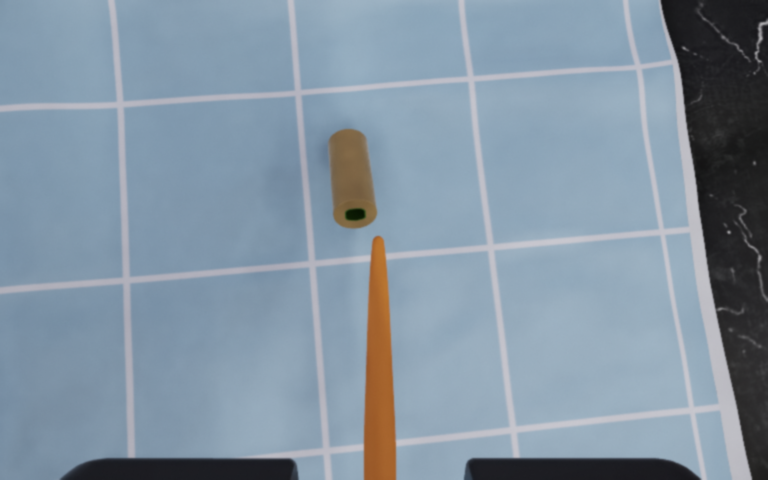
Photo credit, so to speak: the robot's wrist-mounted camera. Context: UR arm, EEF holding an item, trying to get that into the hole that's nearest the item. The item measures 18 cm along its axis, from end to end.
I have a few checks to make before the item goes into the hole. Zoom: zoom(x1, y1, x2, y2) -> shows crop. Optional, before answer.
zoom(310, 170, 450, 310)
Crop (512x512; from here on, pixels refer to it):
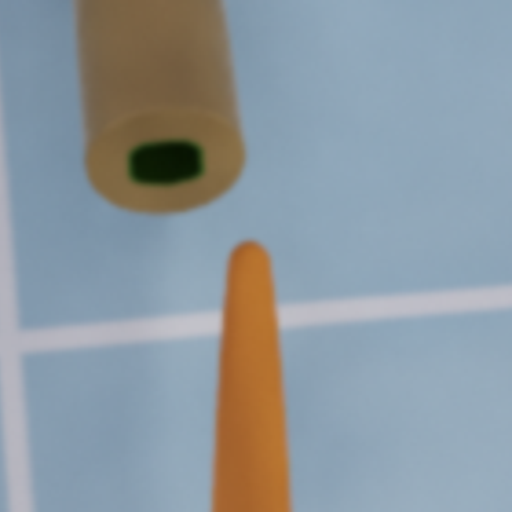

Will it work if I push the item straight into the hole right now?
Not yet. Swing the item's back end 6° to the right and 3° toward the viewer, pivoting on its leading end. Shift the item 7 mm to the left and 6 mm toward the viewer. Then push it straight in.

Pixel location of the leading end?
(249, 244)

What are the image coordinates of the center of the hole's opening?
(166, 163)

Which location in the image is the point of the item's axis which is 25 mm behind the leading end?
(250, 464)

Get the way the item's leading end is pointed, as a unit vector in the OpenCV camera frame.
[-0.01, -0.83, 0.56]

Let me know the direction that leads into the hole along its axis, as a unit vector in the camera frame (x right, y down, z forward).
[-0.11, -0.78, 0.61]

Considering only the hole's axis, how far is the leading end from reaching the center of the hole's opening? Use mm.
7 mm

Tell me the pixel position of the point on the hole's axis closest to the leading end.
(171, 215)

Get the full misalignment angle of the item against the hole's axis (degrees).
7°
